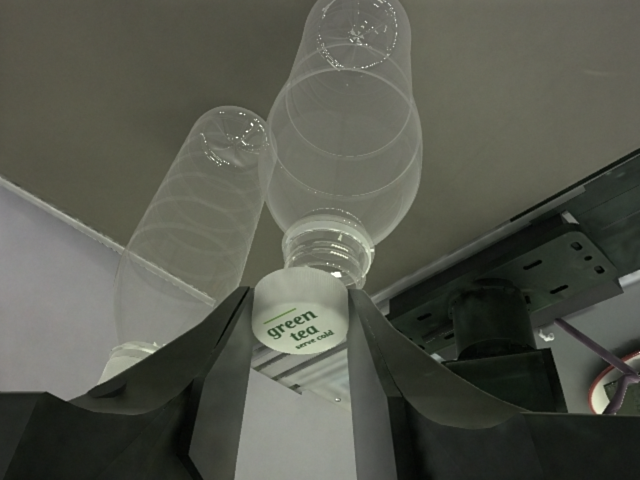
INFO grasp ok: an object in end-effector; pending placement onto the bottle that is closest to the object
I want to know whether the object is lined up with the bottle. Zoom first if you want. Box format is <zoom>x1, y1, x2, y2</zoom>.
<zoom>200, 210, 410, 420</zoom>
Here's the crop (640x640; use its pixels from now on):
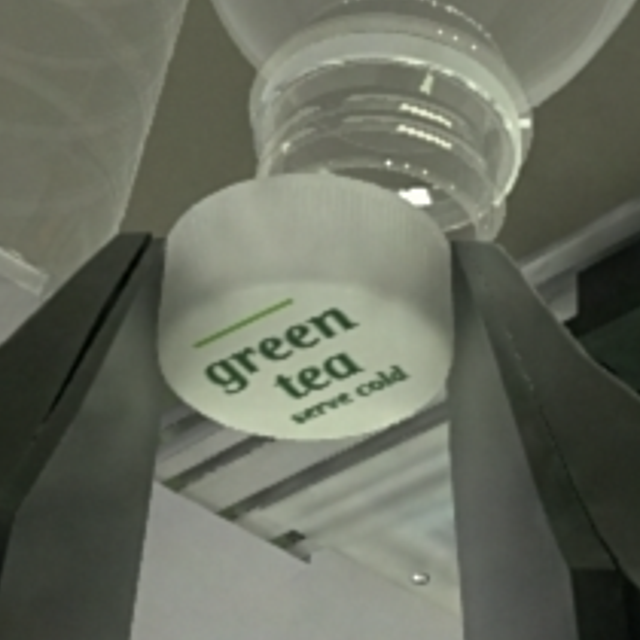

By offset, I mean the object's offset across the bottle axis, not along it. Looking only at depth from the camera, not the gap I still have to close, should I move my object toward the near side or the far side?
Toward the near side.

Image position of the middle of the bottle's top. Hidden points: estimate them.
(374, 237)

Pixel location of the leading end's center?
(308, 266)

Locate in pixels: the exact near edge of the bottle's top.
(388, 159)

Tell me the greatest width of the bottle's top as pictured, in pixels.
232 px

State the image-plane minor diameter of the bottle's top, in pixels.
146 px

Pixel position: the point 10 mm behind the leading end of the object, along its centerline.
(305, 346)

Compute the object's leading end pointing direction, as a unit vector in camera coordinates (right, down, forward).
[0.00, -0.72, 0.70]

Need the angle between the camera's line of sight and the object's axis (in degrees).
53°

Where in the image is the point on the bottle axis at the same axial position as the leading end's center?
(370, 260)

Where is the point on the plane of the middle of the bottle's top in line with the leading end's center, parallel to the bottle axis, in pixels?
(312, 244)
